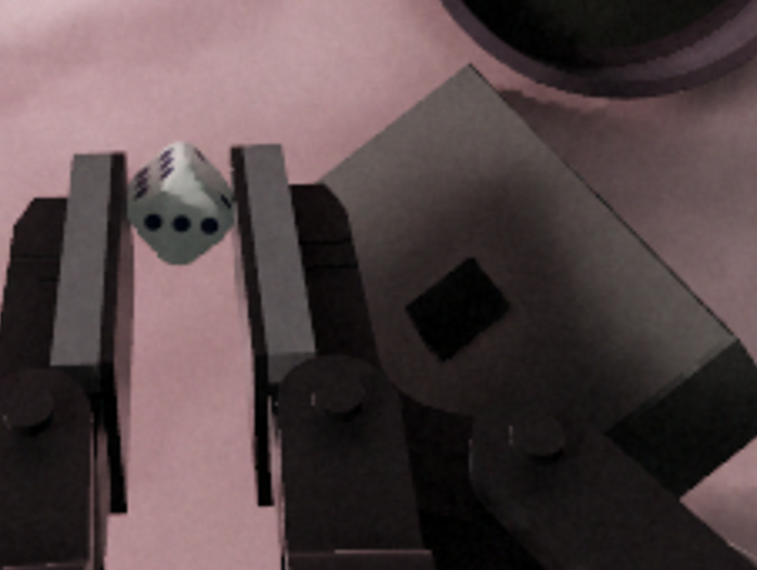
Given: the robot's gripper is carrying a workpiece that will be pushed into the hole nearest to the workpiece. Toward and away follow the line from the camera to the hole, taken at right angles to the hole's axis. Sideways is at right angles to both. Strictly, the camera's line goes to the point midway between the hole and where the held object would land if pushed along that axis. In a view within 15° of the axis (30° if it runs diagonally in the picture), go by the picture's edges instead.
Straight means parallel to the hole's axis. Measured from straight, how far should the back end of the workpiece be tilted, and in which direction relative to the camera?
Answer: 11°, toward the camera
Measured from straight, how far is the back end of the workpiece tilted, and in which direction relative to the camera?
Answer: 11°, away from the camera
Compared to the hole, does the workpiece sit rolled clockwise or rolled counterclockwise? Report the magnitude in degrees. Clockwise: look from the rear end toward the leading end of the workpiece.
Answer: Clockwise, 7°
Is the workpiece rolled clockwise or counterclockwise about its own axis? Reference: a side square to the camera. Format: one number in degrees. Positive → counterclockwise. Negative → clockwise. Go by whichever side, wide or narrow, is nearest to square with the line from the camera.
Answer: -18
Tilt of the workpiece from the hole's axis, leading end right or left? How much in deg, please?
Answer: Right, 2°
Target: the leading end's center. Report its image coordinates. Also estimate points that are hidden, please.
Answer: (206, 232)
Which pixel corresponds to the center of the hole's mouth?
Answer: (456, 308)
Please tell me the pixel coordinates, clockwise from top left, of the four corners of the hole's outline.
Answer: (402, 308), (472, 254), (512, 308), (438, 366)
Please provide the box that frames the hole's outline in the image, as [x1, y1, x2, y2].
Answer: [402, 254, 512, 366]
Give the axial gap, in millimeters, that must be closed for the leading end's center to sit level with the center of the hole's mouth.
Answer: 32.1 mm
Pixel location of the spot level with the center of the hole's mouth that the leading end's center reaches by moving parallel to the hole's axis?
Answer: (335, 382)
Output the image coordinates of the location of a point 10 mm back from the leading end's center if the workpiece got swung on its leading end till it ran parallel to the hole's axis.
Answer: (163, 181)
